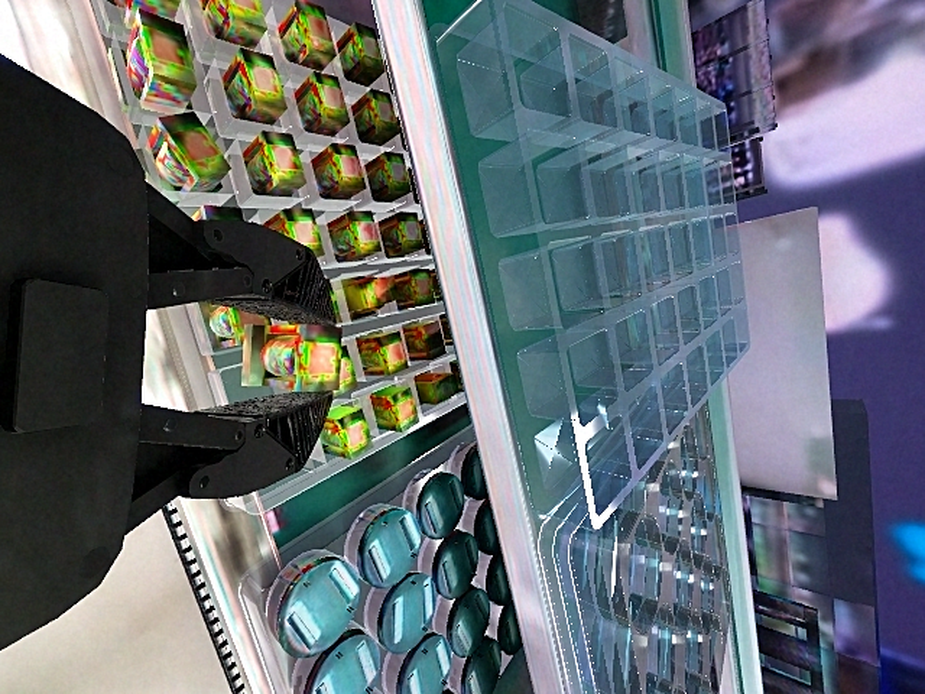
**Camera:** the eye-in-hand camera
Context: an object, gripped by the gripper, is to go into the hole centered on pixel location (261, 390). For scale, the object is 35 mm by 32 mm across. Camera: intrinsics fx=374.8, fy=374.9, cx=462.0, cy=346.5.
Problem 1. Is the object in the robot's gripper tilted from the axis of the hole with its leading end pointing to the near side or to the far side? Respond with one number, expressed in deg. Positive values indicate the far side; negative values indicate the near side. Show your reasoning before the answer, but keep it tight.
Leading end at (271, 355)
50 mm back along its center line: (321, 358)
If it were straight, that would be at (313, 350)
The difference has a component of 8.4 px to the far side
At about 1.96 px/mm, that's 8.4 / 1.96 = 4.3 mm
Its back end leans asin(4.3 / 50) = 5° that way, so its leading end points to the near side
Answer: -5

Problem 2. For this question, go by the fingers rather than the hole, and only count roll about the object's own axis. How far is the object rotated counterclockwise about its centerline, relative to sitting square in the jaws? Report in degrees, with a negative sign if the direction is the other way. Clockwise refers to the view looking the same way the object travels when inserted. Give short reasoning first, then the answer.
Across its leading end, its midline runs from (270, 377) to (272, 332)
Square in the fingers, that would run from (270, 377) to (272, 332)
So it's rolled about 0°
Answer: 0

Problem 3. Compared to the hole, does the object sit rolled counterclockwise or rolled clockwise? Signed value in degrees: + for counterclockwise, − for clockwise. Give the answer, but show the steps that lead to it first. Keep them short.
Across its leading end, its midline runs from (270, 377) to (272, 332)
Matched to the hole, that would run from (276, 376) to (266, 333)
So it's rolled about 16° clockwise
Answer: -16

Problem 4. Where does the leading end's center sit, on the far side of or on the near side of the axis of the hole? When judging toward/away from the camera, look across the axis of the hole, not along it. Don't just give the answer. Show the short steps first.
Leading end at (271, 355), hole at (261, 390)
Gap along the axis ≈ 36.2 mm
Pushed straight in, it lands at (249, 357)
Its miss has a component of 12.9 px to the near side
Scale that way ≈ 1.68 px/mm
Offset = 12.9 / 1.68 = 7.7 mm
Answer: Near side

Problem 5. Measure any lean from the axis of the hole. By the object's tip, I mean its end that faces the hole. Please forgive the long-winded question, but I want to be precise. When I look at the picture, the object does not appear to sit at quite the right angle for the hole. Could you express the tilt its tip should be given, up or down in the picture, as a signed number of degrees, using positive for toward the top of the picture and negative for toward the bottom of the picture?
-4°

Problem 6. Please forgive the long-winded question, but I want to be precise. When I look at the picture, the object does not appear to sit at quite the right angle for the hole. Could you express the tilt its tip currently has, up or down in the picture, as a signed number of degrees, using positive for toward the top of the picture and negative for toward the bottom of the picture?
+4°

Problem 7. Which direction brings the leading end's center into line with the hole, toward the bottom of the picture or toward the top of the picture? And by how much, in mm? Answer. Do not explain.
Down, 21.5 mm

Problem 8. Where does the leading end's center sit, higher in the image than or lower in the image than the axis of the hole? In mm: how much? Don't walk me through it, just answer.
Higher, 21.5 mm
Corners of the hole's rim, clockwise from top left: (217, 369), (284, 353), (299, 409), (237, 432)
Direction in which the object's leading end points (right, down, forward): [-0.80, -0.02, 0.61]
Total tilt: 6°
